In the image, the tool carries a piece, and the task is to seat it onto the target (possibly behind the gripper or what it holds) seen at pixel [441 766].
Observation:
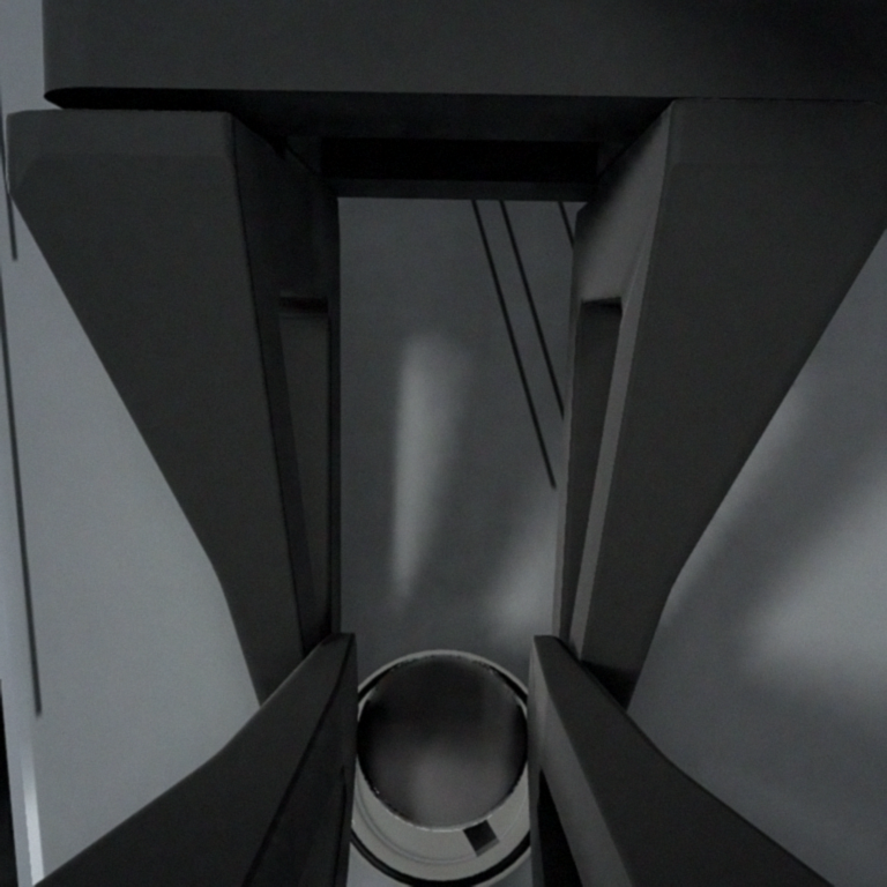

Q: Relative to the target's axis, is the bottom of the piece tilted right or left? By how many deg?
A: 1° left

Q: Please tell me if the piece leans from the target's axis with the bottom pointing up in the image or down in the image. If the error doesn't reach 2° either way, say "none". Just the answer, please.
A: down

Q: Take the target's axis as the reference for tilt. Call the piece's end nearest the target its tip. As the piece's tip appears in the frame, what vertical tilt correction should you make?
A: Tip tilted up

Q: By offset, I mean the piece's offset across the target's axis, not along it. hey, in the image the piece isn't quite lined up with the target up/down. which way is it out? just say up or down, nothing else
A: up

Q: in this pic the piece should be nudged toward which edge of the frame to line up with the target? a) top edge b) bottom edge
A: b

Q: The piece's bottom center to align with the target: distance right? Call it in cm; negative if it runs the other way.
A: -0.02

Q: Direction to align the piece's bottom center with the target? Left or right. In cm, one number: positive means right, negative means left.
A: -0.02

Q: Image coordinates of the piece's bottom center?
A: (442, 741)

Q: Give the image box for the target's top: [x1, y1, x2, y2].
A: [337, 660, 545, 880]

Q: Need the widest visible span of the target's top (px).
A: 221

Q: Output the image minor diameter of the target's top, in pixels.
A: 209

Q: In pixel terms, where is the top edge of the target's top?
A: (441, 659)

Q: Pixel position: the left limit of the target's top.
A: (335, 766)

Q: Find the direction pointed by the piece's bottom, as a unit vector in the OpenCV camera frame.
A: [-0.01, 0.41, 0.91]

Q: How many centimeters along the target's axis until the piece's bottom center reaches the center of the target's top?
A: Hard to tell when looking along the axis: roughly 0.00 to 0.60 cm. A side view would settle it.

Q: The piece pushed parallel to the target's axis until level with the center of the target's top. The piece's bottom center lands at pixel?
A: (442, 742)

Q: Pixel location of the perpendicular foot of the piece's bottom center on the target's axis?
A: (440, 766)
